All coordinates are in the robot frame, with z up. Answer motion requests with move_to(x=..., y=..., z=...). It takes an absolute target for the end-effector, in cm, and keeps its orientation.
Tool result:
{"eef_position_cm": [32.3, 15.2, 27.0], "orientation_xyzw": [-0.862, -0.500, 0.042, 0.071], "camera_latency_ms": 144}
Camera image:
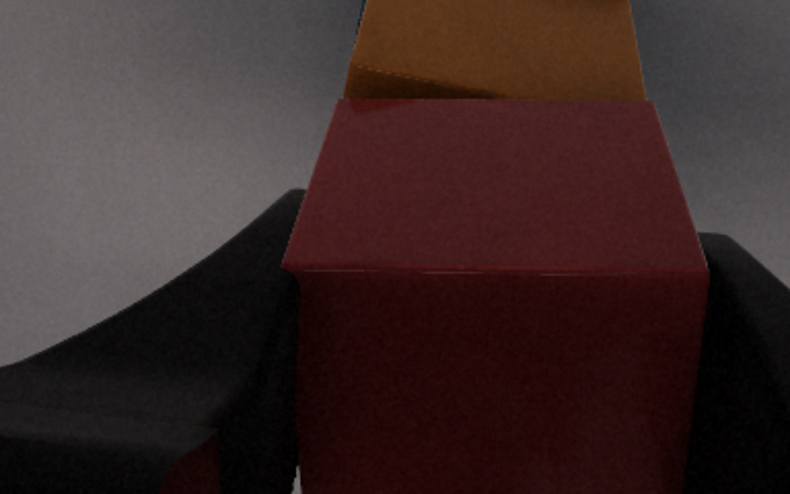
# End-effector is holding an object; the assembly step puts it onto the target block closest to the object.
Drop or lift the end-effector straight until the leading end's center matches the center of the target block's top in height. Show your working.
Now at [32.3, 15.2, 27.0]
Move by [0.0, 0.0, -0.5]
x: 32.3 + 0.0 = 32.3
y: 15.2 + 0.0 = 15.2
z: 27.0 - 0.5 = 26.5
Final answer: move_to(x=32.3, y=15.2, z=26.5)
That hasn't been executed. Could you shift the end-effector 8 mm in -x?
move_to(x=31.5, y=15.2, z=27.0)
